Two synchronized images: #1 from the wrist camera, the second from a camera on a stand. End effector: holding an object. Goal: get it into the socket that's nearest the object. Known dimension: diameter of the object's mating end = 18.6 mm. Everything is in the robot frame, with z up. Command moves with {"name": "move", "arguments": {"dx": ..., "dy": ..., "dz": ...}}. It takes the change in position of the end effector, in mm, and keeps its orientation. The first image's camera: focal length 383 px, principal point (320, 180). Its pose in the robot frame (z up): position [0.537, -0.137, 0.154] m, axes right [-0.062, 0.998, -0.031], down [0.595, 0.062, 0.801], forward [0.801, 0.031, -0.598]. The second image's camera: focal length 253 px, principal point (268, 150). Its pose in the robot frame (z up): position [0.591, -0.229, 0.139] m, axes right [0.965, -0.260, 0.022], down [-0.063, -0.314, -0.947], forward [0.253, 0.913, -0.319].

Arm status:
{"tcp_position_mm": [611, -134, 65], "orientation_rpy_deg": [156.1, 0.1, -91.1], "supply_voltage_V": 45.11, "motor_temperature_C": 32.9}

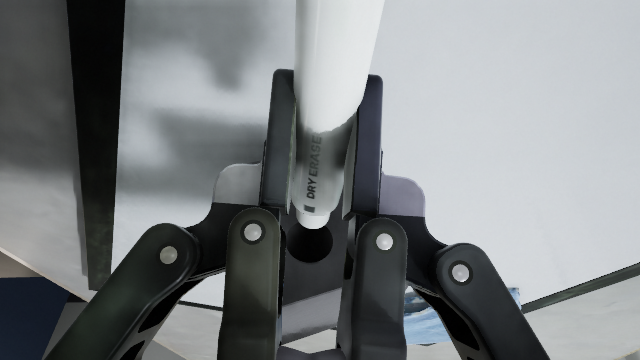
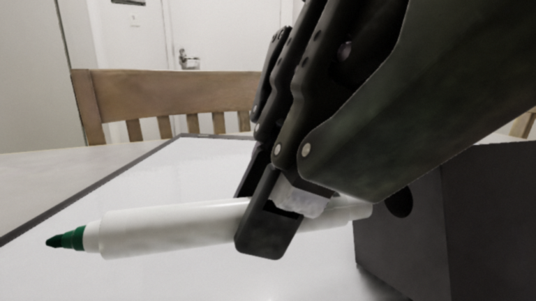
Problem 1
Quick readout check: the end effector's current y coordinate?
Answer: -134 mm

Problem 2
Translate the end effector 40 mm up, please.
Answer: {"name": "move", "arguments": {"dx": 0, "dy": 0, "dz": 40}}

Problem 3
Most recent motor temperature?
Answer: 32.9 C
